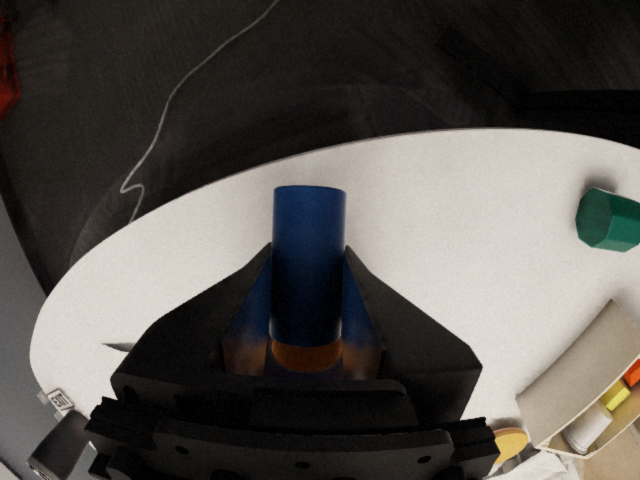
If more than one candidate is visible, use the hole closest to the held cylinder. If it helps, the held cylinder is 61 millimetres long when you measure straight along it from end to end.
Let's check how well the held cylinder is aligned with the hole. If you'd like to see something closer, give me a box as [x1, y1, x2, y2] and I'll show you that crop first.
[190, 100, 490, 400]
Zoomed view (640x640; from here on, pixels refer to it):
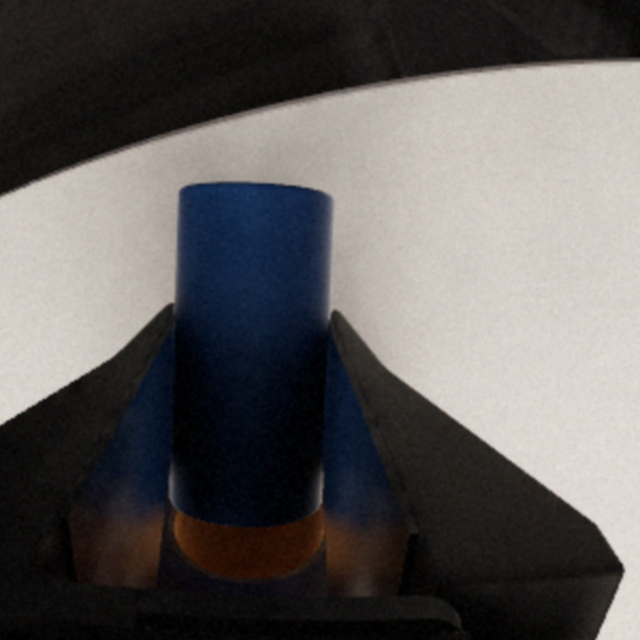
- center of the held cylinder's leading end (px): (246,502)
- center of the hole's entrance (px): (249,525)
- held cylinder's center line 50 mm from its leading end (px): (255,248)
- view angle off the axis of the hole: 48°
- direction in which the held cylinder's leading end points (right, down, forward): [-0.04, 1.00, 0.03]
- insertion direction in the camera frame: [-0.06, 0.92, 0.38]
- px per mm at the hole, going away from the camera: 3.2
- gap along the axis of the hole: 8.3 mm
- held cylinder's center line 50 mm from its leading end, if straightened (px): (258,263)
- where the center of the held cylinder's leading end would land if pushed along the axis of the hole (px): (244,533)
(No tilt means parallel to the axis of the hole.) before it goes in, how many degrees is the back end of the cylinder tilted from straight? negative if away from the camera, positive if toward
-21°
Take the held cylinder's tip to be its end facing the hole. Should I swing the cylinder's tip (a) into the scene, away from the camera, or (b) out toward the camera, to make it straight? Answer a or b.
a
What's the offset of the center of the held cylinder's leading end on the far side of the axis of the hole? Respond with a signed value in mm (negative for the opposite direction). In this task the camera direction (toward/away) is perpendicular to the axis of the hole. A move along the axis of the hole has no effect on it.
-2.4
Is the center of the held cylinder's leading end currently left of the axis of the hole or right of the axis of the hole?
left
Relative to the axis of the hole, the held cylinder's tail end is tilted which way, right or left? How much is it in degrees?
left, 1°
